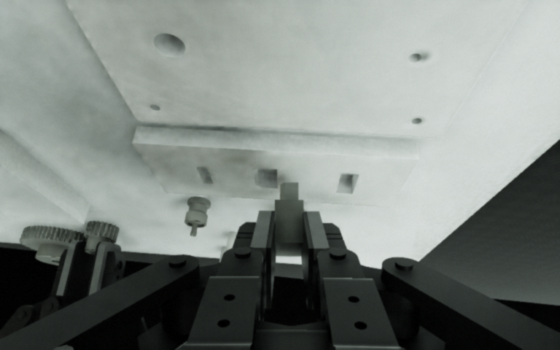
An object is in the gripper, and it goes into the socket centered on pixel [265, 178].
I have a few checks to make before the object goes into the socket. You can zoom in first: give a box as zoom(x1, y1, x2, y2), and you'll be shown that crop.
zoom(210, 130, 350, 270)
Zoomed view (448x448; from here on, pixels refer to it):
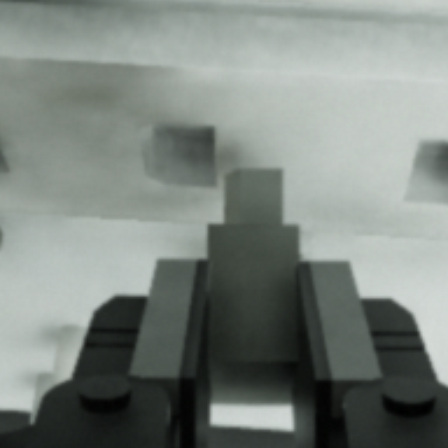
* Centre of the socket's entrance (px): (179, 157)
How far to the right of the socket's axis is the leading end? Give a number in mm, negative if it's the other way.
10.9
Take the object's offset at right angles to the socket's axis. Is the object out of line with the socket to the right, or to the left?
right
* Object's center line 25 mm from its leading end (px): (252, 371)
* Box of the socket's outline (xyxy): [139, 124, 217, 187]
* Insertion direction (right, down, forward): [0.08, -0.89, 0.45]
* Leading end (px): (253, 194)
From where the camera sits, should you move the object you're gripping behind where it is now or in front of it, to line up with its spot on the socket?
Behind
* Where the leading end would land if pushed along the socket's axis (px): (257, 148)
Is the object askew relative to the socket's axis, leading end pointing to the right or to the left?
Left
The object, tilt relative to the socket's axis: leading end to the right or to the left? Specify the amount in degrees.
Left, 4 deg
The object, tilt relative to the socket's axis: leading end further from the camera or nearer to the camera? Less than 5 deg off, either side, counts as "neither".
neither
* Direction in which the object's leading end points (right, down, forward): [0.02, -0.90, 0.44]
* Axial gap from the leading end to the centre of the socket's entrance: 7.0 mm
